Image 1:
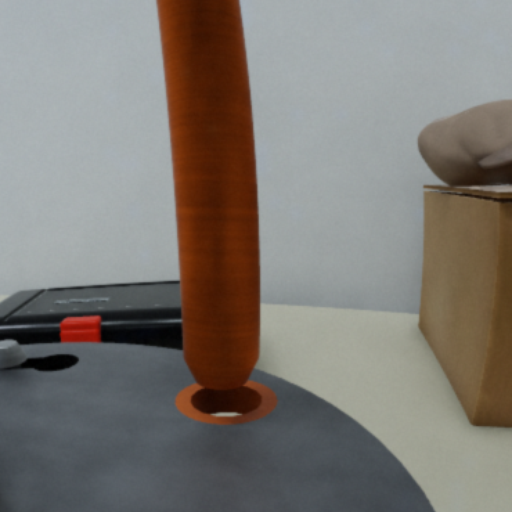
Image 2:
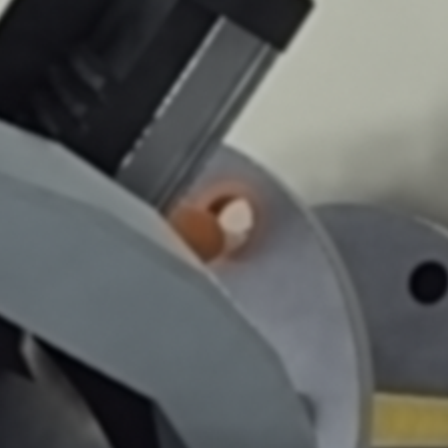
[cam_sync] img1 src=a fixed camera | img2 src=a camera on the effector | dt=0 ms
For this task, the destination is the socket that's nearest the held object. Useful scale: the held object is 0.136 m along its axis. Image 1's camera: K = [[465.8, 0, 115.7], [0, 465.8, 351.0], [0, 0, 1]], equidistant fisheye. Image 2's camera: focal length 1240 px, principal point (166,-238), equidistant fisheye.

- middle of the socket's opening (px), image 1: (226,399)
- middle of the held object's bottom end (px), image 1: (221,378)
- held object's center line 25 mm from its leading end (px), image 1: (217,219)
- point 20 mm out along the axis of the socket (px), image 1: (223,286)
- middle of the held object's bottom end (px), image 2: (208,241)
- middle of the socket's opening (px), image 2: (226,222)
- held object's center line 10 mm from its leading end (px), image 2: (181,233)
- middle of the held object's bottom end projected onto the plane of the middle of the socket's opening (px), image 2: (225,246)
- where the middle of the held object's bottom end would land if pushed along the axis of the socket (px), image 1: (221,413)
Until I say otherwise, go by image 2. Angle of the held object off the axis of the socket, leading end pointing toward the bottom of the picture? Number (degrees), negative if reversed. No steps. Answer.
0
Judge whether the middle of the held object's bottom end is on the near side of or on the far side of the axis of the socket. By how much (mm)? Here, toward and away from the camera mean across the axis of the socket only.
1.7 mm to the near side
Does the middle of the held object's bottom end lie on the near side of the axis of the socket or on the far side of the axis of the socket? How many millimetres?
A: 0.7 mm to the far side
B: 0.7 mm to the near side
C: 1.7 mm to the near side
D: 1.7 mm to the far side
C
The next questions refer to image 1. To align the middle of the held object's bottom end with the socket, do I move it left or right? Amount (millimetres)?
0.8 mm right
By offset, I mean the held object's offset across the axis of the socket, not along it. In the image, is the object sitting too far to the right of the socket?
No
